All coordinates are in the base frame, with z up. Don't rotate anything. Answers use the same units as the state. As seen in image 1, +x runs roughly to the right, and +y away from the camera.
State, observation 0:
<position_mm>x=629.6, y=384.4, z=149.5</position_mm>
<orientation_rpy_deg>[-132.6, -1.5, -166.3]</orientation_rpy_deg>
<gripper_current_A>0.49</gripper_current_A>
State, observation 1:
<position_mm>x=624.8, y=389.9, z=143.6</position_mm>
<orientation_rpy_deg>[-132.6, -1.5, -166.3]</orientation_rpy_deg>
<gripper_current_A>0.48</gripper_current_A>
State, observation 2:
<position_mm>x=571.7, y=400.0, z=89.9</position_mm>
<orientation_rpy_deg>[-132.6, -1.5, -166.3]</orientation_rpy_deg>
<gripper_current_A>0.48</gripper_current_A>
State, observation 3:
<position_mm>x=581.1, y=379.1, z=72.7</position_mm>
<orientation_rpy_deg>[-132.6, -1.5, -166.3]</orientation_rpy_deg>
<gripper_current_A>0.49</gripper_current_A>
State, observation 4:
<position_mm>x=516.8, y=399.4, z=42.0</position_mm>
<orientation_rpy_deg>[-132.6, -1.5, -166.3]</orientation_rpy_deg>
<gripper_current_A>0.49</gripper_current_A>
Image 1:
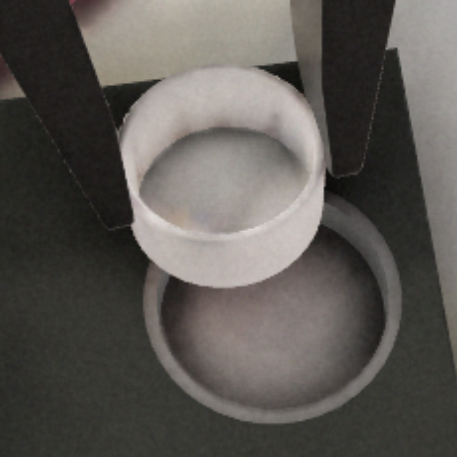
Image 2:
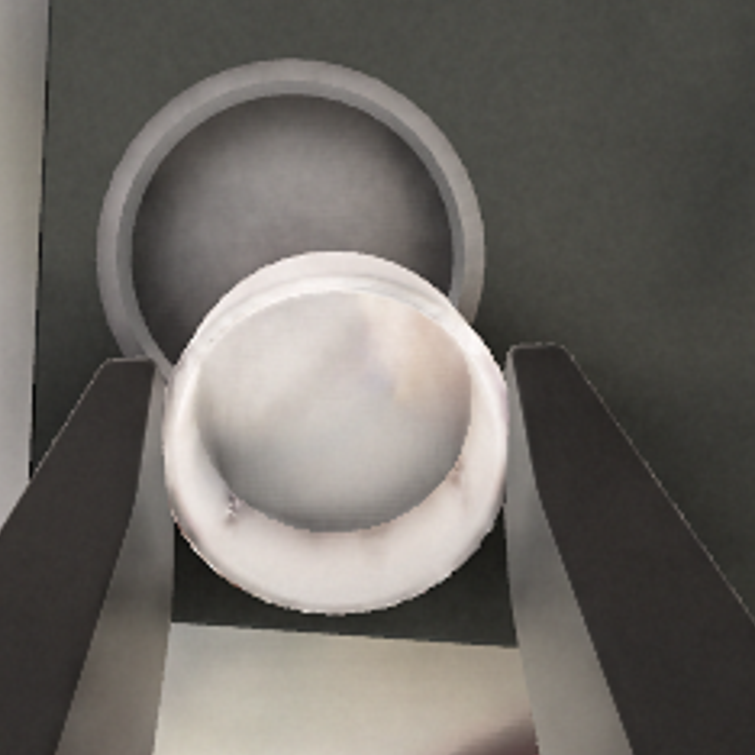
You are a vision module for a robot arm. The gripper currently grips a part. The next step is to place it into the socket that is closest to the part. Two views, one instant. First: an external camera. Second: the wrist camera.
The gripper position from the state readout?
x=516.8, y=399.4, z=42.0

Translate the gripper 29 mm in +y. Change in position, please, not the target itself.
x=0.0, y=29.0, z=0.0
